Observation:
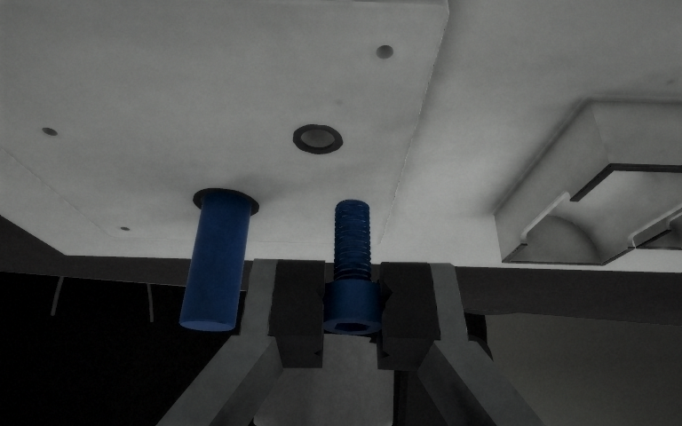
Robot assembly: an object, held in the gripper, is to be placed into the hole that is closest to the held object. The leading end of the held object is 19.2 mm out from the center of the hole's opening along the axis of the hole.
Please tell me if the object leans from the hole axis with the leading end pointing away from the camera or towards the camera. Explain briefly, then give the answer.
Leading end at [352, 207]
20 mm back along its center line: [351, 287]
If it were straight, that would be at [351, 289]
The difference has a component of 1.8 px towards the camera
At about 1.34 px/mm, that's 1.8 / 1.34 = 1.3 mm
Its tail end leans asin(1.3 / 20) = 4° that way, so its leading end points away from the camera
Answer: Away
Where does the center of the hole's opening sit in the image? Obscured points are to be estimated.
[317, 140]
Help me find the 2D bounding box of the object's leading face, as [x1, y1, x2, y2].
[335, 197, 369, 216]
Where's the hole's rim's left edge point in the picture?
[300, 139]
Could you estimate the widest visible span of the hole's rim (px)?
34 px
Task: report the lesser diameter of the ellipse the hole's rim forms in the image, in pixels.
21 px
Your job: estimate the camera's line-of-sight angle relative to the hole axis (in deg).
53 deg
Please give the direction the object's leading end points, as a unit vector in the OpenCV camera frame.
[0.02, -0.86, 0.51]
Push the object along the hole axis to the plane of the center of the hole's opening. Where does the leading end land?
[352, 141]
